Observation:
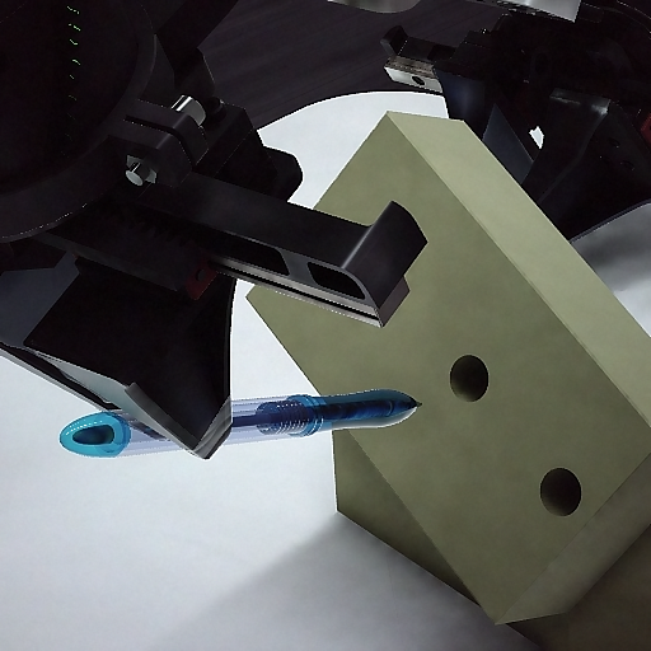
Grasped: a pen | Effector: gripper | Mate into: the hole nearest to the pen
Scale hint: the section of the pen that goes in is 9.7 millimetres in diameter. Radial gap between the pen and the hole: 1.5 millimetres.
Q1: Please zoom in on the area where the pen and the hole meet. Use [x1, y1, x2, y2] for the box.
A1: [360, 340, 540, 520]
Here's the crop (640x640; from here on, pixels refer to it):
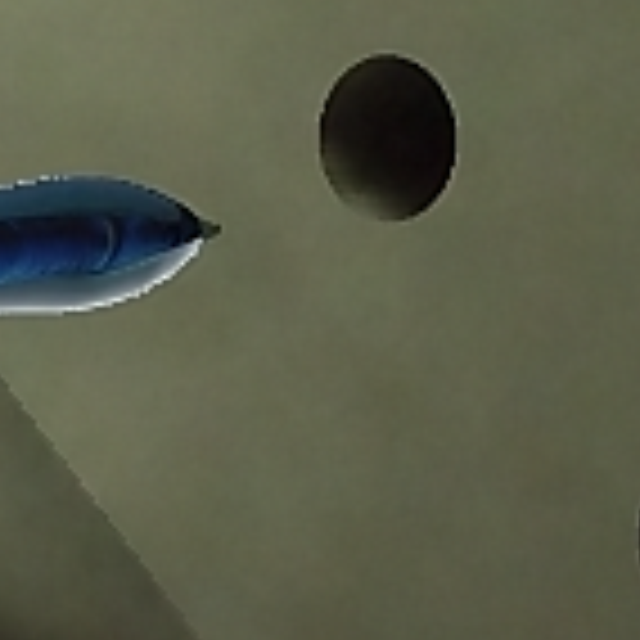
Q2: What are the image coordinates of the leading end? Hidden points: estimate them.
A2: [219, 229]
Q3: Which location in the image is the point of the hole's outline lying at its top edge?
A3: [384, 55]
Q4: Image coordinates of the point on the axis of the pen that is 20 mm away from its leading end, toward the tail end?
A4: [68, 243]
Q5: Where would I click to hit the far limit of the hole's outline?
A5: [318, 141]
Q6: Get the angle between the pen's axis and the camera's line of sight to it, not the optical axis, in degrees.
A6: 33 degrees
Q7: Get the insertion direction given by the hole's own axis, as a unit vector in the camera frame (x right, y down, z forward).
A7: [0.62, 0.00, 0.78]
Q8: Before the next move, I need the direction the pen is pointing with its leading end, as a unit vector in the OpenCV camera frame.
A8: [0.58, -0.02, 0.81]
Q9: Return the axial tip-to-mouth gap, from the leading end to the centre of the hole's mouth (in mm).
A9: 19 mm
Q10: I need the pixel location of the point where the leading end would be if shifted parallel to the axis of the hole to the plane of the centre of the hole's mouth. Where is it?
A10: [363, 223]
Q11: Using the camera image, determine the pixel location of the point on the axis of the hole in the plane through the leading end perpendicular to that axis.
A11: [242, 142]
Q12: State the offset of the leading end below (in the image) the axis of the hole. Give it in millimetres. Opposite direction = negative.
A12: 6
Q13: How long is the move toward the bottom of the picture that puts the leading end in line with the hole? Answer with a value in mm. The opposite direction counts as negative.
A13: -6
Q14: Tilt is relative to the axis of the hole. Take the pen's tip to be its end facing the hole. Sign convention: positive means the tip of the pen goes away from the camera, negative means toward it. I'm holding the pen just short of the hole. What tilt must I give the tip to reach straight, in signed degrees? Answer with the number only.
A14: -3
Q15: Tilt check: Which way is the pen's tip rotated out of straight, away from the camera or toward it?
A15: The tip is rotated 3° away from the camera.
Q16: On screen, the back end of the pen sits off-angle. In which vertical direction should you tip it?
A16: Up
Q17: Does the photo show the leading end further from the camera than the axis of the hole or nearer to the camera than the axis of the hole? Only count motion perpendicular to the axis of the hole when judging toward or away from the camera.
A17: further
